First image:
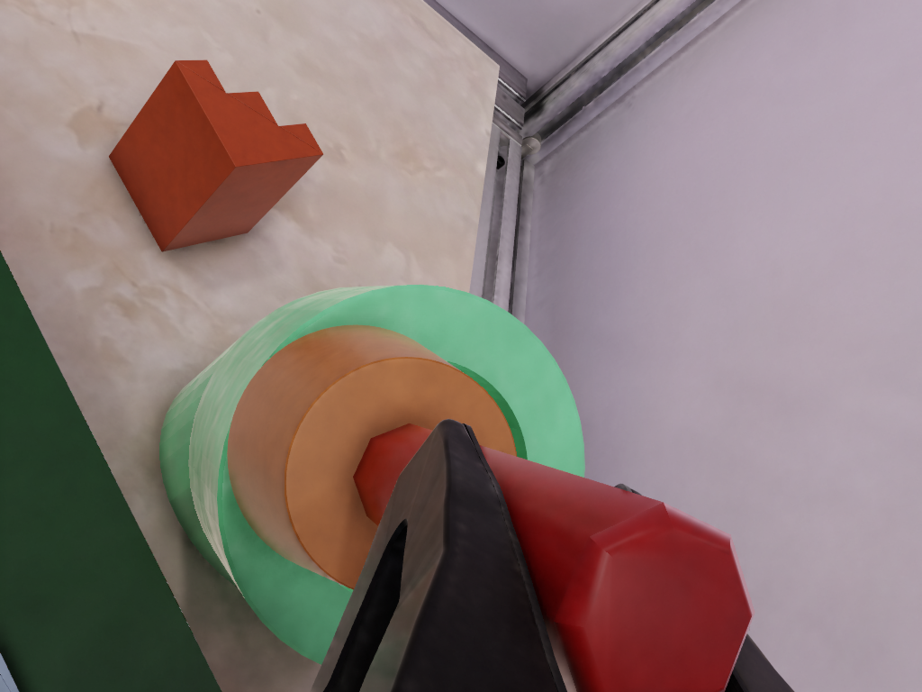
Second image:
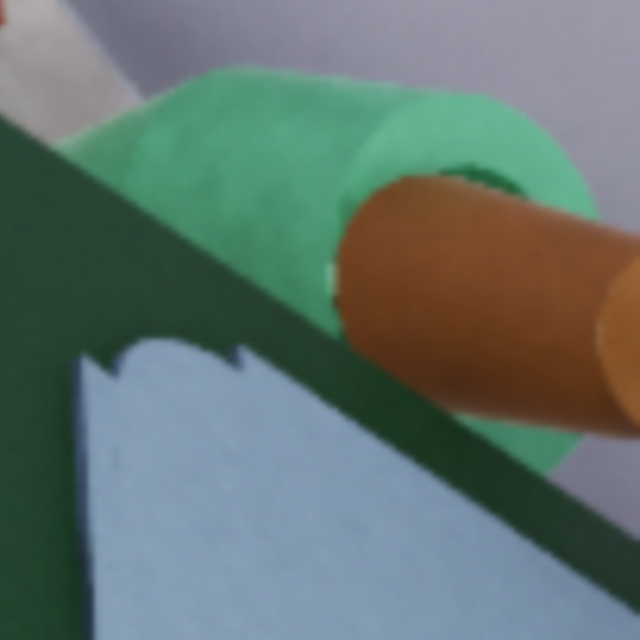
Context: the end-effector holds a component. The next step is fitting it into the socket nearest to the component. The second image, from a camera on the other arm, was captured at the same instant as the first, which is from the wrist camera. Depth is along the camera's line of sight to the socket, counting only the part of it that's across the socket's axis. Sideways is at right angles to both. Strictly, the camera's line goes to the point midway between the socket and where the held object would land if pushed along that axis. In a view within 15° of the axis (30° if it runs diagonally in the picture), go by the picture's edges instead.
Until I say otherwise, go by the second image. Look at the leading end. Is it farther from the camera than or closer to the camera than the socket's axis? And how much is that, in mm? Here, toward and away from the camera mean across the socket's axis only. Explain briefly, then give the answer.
The second image: leading end at (440,293), socket at (479,289)
The first image: leading end at (356,449), socket at (419,482)
Let g be the gap along the axis, d the offset away from the second image's camera, and s the offset downward in the second image
s ≈ 2.9 mm
In the second image it looks -6.9 mm out along the axis: 0.87 g + 0.5 d = -6.9
In the first image it looks -18.2 mm out along the axis: 0.42 g + 0.9 d - 0.12 s = -18.2
Solving: g = 4.7 mm, d = -22.0 mm
Answer: 22.0 mm closer
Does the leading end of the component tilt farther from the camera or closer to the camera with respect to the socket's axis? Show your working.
If it were straight, the component would be seen about 60° from end-on
It's seen about 52° from end-on
Its tail end leans 60 - 52 = 8° closer to the camera, so its leading end points farther from the camera
Answer: farther
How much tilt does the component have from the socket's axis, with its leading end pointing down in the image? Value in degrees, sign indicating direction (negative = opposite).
-2
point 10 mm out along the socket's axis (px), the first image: (433,489)
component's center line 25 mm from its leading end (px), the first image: (377,461)
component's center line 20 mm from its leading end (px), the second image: (530,313)
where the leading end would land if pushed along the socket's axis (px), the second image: (418,288)
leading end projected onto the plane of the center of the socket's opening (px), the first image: (350,446)
